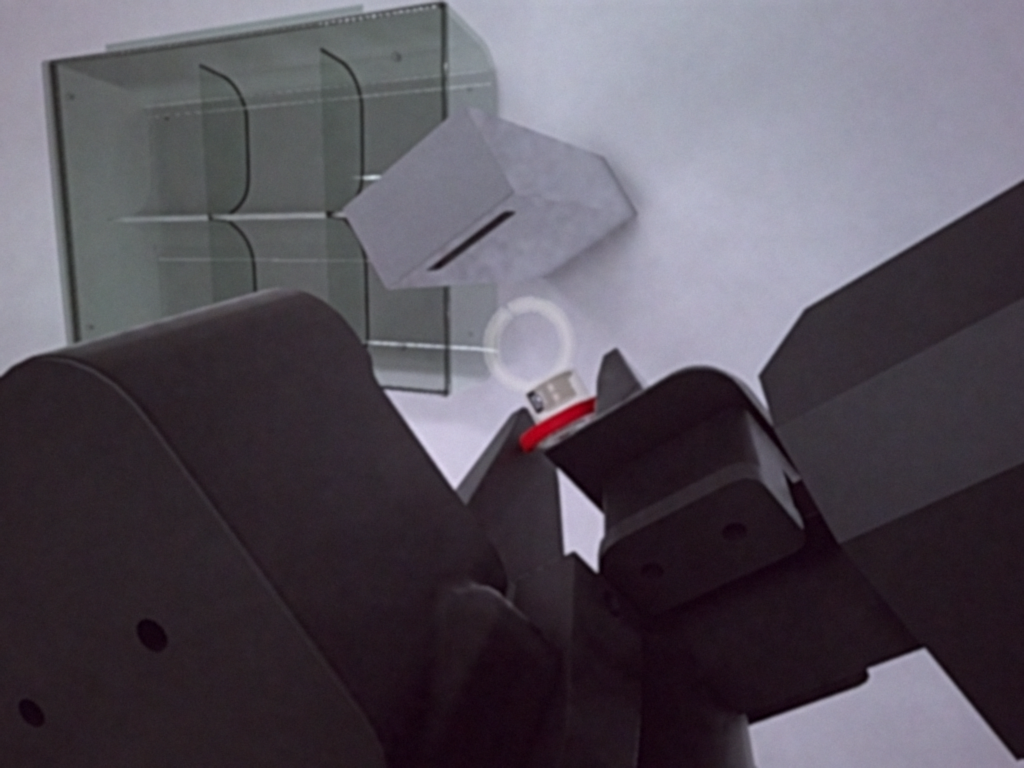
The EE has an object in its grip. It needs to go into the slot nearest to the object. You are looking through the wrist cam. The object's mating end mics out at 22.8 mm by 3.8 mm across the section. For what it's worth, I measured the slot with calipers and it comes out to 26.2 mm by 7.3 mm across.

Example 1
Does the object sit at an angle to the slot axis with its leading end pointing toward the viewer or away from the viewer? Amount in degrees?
7° away
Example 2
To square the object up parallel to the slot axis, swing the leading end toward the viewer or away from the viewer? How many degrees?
7° toward
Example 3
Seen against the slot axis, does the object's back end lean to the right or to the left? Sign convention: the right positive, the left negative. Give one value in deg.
-1
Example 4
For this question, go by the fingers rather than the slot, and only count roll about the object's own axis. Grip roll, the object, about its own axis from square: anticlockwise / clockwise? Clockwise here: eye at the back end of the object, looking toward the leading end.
Clockwise
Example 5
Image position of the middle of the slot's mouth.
(470, 241)
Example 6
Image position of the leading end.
(506, 305)
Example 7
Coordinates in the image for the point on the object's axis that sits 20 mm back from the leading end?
(545, 376)
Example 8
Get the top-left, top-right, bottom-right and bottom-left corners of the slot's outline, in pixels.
(424, 271), (505, 210), (517, 211), (438, 270)
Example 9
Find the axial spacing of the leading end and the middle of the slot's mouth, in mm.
18.0
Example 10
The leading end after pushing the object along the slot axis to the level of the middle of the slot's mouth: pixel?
(470, 241)
